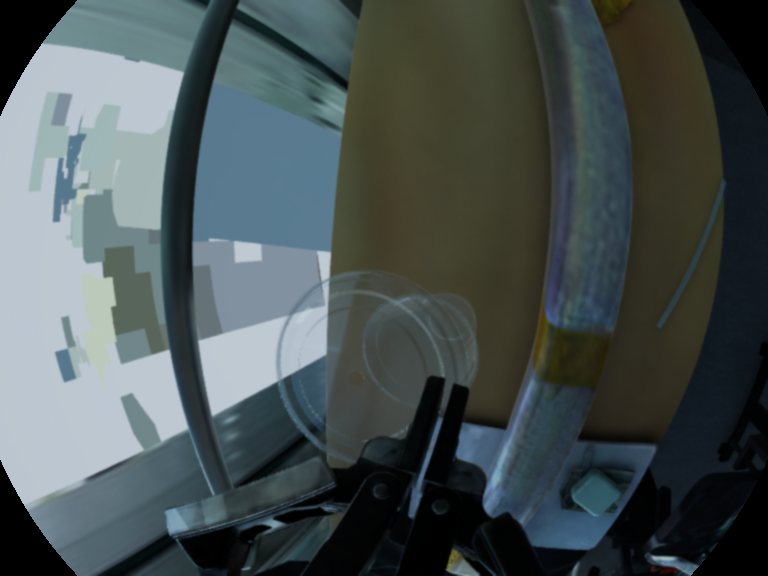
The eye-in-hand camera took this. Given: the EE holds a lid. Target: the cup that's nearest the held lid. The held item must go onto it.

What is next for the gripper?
Tilt the lid's tail end 6.3° left and 11.5° toward the bottom of the picture, pivoting on its leading end. Shift the lid 1.8 mm left and 21.7 mm toward the bottom of the picture. Then guide it straight on.
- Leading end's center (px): (362, 374)
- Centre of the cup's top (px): (416, 355)
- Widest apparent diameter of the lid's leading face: 201 px
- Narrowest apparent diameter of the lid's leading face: 183 px
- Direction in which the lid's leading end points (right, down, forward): [0.32, 0.05, 0.95]
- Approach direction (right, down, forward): [0.43, -0.15, 0.89]
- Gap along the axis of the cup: 81.3 mm
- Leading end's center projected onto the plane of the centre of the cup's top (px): (419, 327)
